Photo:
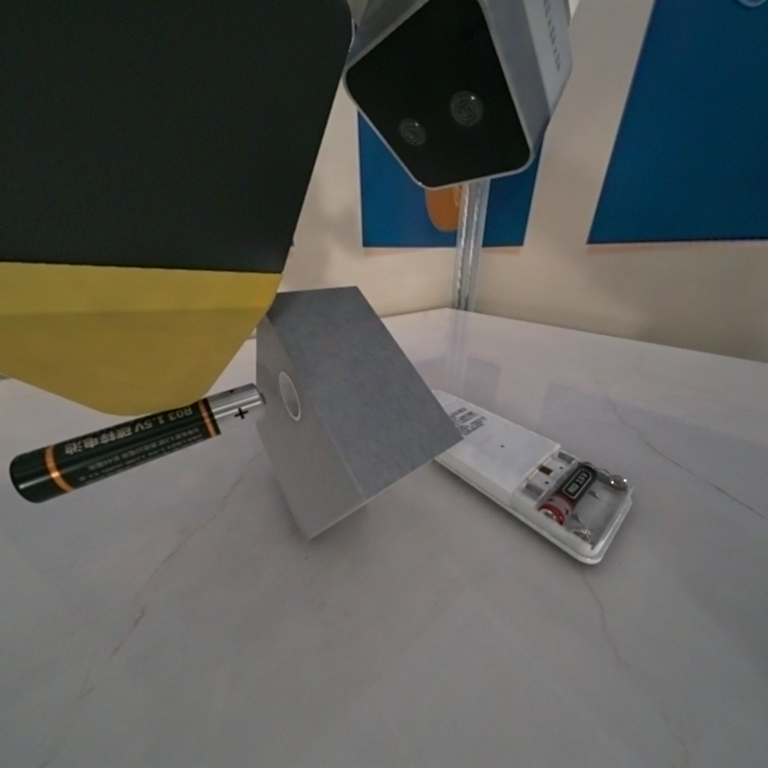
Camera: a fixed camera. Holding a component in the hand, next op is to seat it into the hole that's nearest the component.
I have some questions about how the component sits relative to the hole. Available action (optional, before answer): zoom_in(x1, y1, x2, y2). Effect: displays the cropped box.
zoom_in(80, 280, 340, 540)
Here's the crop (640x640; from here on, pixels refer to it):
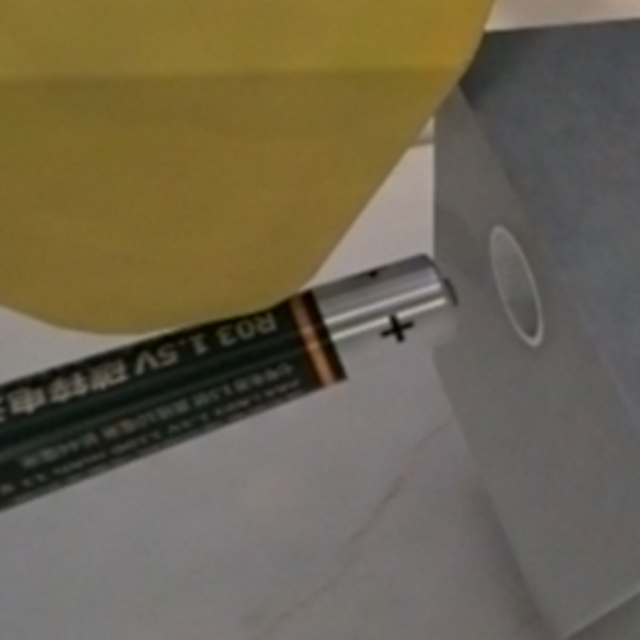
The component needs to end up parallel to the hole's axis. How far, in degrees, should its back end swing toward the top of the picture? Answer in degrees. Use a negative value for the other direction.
3
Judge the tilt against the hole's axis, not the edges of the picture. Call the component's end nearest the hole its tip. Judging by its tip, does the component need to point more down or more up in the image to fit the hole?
down
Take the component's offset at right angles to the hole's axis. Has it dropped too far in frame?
No
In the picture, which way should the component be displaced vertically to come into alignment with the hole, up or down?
Down
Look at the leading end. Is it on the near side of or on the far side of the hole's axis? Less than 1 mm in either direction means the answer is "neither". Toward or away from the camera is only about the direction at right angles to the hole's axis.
Far side
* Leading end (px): (453, 291)
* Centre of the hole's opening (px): (515, 286)
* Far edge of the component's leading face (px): (447, 293)
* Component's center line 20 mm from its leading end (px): (243, 363)
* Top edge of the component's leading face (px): (437, 249)
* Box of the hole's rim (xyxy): [493, 233, 538, 338]
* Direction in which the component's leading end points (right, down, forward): [0.78, -0.32, 0.53]
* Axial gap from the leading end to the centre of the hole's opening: 5.8 mm
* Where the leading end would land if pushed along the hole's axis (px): (504, 276)
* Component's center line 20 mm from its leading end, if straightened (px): (239, 354)
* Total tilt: 3°
